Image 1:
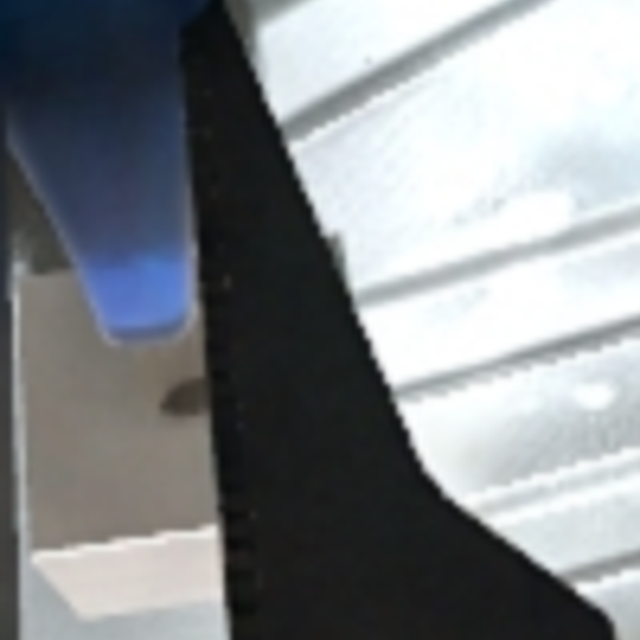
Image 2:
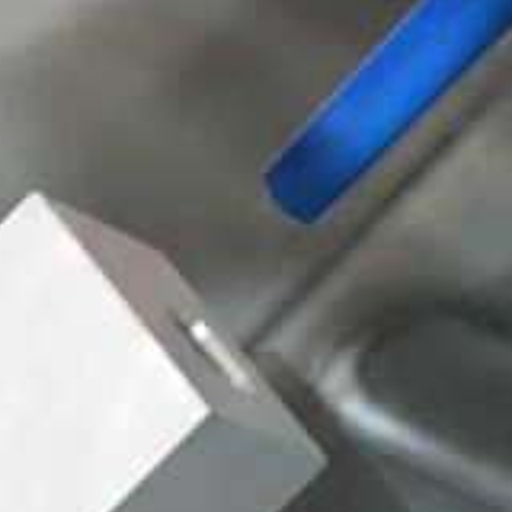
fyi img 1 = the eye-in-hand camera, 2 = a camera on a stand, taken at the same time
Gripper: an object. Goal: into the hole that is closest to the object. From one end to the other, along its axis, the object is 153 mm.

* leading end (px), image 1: x=147, y=320
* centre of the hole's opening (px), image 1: x=210, y=356
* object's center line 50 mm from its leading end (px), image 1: x=111, y=164
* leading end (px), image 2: x=281, y=207
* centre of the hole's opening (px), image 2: x=205, y=344
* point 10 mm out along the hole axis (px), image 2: x=266, y=283
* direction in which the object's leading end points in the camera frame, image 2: [-0.68, 0.70, 0.23]
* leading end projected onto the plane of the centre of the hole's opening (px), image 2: x=178, y=311
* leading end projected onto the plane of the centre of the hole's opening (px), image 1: x=161, y=369
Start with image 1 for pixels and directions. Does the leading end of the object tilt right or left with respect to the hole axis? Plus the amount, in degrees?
left, 1.0°
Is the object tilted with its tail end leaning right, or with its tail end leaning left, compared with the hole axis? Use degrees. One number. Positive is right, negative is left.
1.0
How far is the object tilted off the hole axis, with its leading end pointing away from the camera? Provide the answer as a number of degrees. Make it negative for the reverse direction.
5.9
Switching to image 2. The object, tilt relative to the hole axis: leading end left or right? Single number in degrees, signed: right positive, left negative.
1.3
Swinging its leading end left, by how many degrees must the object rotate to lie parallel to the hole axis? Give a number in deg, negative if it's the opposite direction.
1.3
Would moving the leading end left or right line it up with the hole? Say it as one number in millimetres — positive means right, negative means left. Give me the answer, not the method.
4.9
